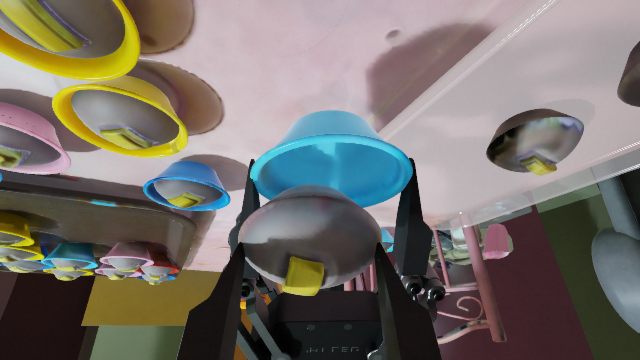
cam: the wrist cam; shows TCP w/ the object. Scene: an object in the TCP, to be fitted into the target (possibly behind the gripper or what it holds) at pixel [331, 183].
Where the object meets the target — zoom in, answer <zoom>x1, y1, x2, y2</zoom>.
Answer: <zoom>120, 0, 480, 360</zoom>
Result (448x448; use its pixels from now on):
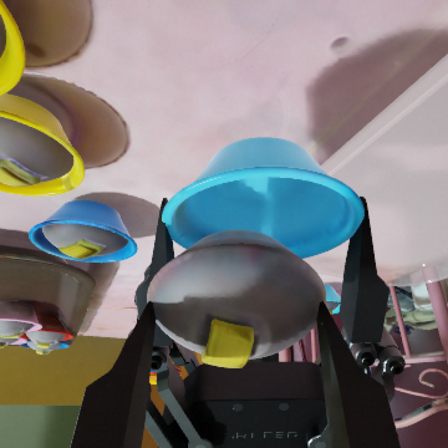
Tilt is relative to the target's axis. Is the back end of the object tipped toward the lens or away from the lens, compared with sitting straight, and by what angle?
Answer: Toward the lens, 20°
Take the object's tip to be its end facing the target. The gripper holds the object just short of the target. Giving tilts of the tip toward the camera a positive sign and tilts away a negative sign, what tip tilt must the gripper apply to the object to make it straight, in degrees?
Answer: +20°
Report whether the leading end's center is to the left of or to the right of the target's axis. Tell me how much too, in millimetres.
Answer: Left, 9.9 mm
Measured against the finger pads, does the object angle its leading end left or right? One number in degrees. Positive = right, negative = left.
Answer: 0
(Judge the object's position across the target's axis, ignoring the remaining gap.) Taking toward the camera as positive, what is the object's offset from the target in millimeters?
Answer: -7.3 mm
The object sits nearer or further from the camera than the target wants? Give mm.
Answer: Further, 7.3 mm.
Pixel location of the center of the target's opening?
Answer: (263, 228)
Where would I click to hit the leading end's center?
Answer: (238, 266)
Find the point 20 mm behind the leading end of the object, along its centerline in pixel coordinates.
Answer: (238, 309)
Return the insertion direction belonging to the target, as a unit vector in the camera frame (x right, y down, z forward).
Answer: [-0.02, -0.89, 0.45]
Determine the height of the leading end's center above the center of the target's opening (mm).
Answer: 12.6 mm
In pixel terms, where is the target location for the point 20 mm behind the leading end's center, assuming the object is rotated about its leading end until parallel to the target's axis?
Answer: (239, 317)
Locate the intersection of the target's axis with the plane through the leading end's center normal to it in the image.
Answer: (264, 258)
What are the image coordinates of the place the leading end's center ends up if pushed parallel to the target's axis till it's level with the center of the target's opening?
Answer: (238, 236)
